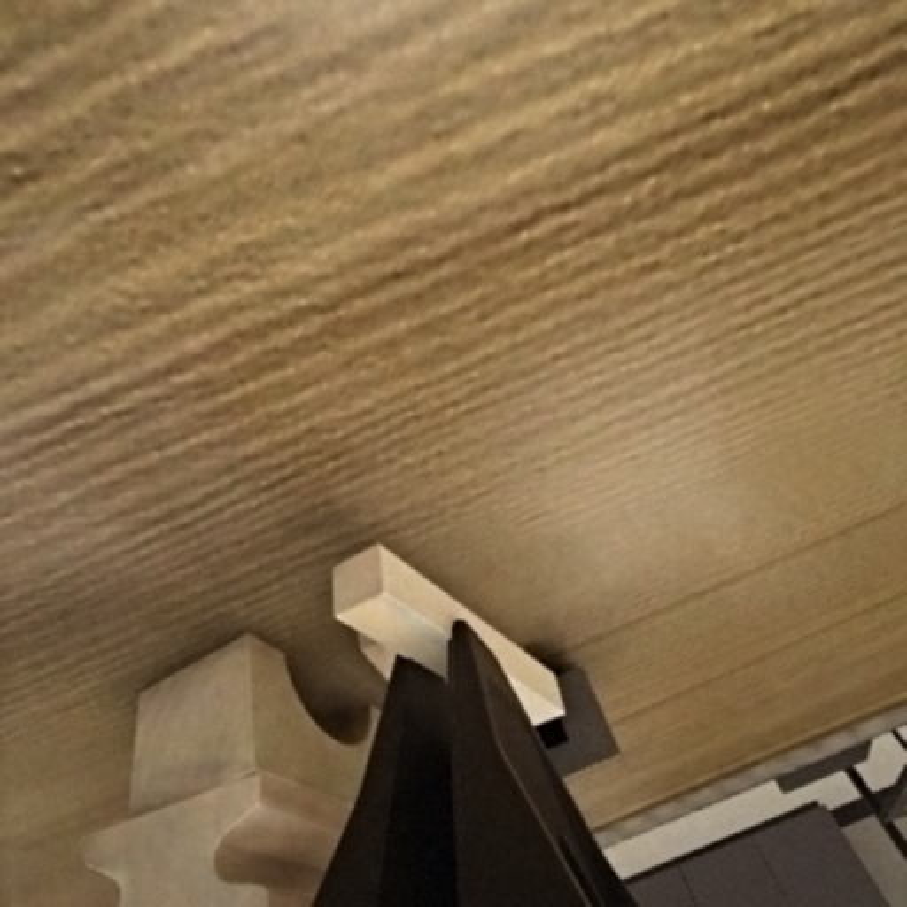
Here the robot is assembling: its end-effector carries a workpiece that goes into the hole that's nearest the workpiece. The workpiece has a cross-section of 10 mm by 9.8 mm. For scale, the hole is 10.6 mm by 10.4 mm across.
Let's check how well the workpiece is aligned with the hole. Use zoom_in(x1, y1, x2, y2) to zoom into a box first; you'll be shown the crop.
zoom_in(450, 600, 640, 790)
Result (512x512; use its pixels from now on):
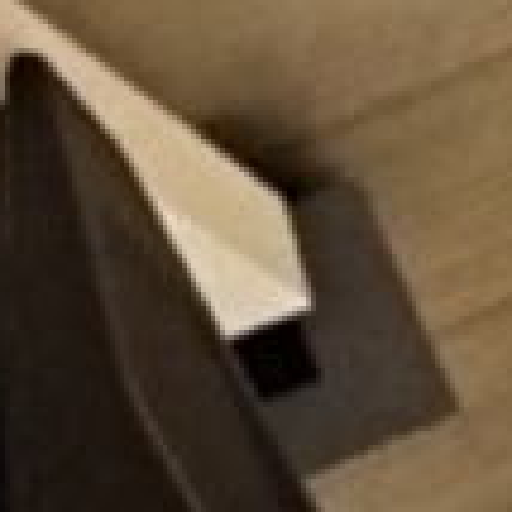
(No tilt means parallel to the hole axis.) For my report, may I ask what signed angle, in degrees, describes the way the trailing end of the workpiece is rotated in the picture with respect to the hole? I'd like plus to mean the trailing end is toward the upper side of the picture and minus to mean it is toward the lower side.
+12.3°
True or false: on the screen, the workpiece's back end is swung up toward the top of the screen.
True
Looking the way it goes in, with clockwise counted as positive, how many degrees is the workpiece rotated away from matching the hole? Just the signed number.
+5.0
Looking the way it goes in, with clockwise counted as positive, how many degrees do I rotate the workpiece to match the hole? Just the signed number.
-5.0
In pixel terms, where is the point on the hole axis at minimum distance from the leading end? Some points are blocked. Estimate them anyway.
(233, 338)
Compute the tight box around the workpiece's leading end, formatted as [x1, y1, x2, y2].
[183, 196, 314, 347]
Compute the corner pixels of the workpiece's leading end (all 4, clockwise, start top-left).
(183, 236), (283, 196), (314, 307), (209, 347)
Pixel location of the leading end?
(246, 270)
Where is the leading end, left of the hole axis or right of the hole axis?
right
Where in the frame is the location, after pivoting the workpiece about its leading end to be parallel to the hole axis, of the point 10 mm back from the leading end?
(238, 262)
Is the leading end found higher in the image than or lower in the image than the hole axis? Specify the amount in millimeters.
5.3 mm higher
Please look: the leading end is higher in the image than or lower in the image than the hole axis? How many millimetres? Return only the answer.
5.3 mm higher
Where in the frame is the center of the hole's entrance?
(243, 341)
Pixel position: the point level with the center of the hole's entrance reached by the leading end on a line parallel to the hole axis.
(255, 278)
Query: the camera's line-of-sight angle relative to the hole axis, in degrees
4.3
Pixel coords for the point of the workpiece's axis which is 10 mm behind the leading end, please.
(194, 236)
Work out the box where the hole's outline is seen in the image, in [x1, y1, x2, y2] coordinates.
[166, 261, 321, 424]
